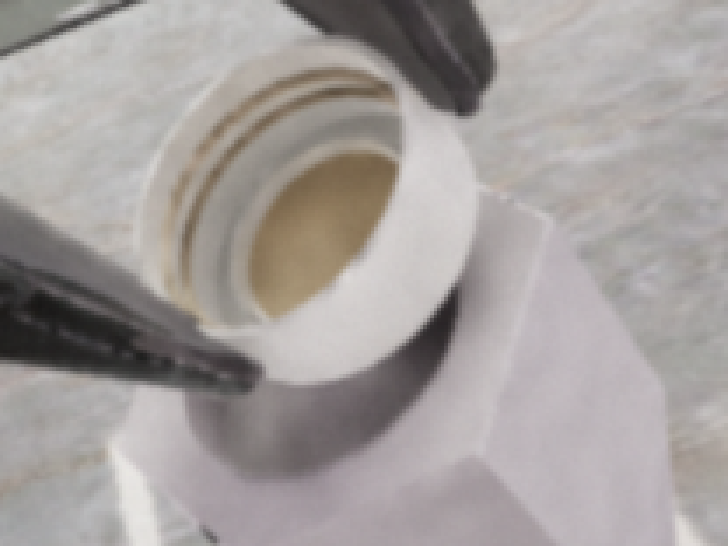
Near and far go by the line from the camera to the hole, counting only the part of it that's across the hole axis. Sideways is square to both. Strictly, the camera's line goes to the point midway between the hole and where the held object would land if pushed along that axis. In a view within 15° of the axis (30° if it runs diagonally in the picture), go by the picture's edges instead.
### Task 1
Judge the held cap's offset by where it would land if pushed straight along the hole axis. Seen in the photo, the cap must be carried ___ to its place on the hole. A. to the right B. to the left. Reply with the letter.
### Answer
B
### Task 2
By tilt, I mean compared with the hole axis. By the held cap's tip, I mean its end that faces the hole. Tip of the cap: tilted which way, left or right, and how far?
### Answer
6.9° to the right
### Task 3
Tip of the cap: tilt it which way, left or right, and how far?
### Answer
6.9° to the left
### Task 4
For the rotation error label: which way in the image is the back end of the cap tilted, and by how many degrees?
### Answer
Left, 6.9°
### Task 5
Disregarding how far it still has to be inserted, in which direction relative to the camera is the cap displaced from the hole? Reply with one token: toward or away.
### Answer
away
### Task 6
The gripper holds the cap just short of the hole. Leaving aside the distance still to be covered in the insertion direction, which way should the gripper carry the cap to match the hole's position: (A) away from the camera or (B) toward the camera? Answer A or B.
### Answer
B
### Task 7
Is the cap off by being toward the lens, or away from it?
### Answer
Away from the lens, 3.0 mm.
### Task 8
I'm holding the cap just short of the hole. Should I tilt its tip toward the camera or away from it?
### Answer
Toward the camera.
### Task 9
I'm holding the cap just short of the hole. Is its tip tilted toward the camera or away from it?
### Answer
Away from the camera.
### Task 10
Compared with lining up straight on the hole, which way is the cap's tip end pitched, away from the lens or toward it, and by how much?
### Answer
Away from the lens, 7.4°
